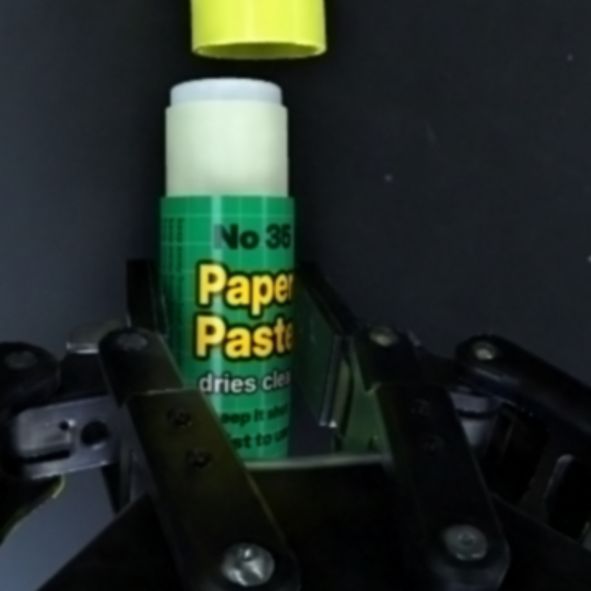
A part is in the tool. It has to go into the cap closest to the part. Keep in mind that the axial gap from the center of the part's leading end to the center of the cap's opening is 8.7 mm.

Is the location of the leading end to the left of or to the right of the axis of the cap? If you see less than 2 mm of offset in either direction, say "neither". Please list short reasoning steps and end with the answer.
Leading end at (225, 88), cap at (259, 50)
Gap along the axis ≈ 8.7 mm
Pushed straight in, it lands at (224, 49)
Its miss has a component of 34.2 px to the left
Scale that way ≈ 4.42 px/mm
Offset = 34.2 / 4.42 = 7.7 mm
Answer: Left
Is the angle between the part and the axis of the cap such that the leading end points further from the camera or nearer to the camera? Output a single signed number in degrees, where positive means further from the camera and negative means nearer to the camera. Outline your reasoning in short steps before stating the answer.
Leading end at (225, 88)
50 mm back along its center line: (226, 311)
If it were straight, that would be at (226, 308)
The difference has a component of 4.4 px nearer to the camera
At about 0.94 px/mm, that's 4.4 / 0.94 = 4.7 mm
Its back end leans asin(4.7 / 50) = 5° that way, so its leading end points further from the camera
Answer: 5
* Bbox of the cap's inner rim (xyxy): [198, 41, 320, 58]
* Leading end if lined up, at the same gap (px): (260, 88)
